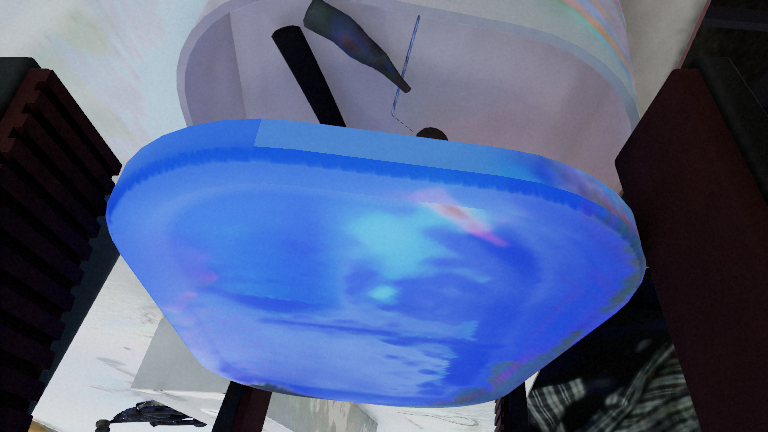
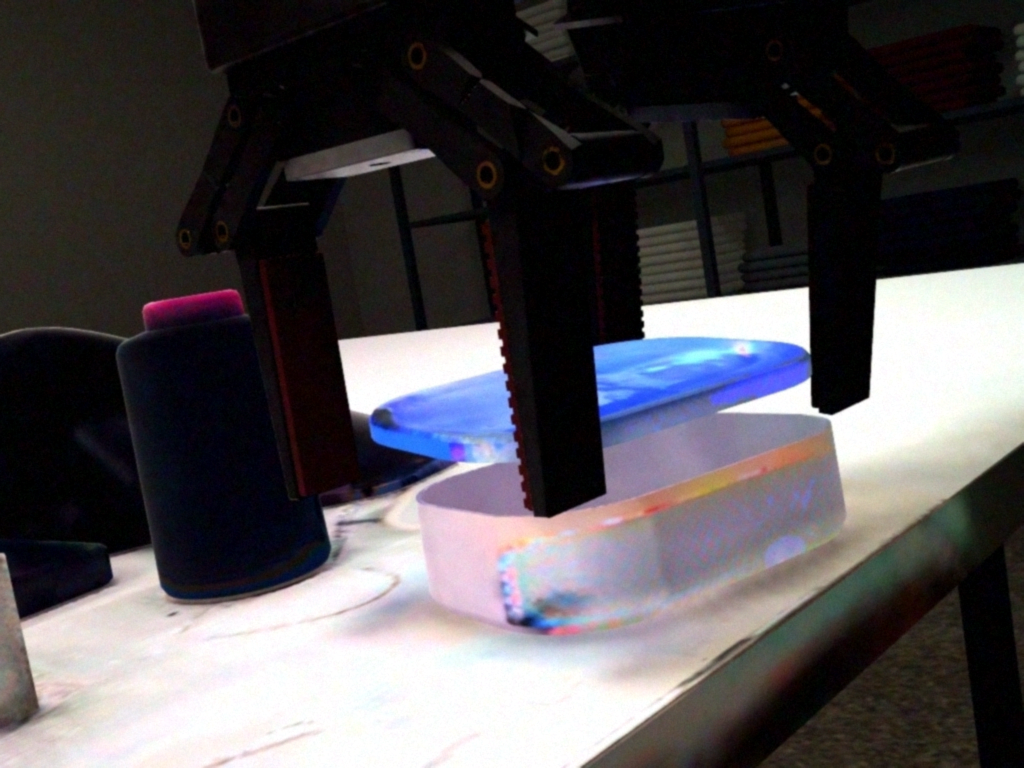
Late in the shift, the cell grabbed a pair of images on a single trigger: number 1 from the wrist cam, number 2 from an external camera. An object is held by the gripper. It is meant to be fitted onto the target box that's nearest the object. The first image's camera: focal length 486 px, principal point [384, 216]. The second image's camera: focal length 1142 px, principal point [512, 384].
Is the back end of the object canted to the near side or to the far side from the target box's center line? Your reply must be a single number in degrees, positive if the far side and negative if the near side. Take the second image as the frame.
-4
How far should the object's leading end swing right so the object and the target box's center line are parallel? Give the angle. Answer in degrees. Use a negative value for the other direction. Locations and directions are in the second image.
+2
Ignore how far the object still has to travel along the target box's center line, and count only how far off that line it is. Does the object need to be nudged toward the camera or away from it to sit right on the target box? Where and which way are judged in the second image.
Away from it
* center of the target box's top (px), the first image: [383, 232]
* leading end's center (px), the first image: [365, 316]
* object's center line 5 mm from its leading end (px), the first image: [363, 335]
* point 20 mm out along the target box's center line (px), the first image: [370, 301]
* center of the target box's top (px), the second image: [625, 456]
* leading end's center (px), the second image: [594, 399]
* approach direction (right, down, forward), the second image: [0.16, 0.98, 0.11]
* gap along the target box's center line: 0.0204 m
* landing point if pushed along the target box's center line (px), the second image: [604, 463]
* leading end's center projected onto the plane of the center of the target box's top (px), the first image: [378, 247]
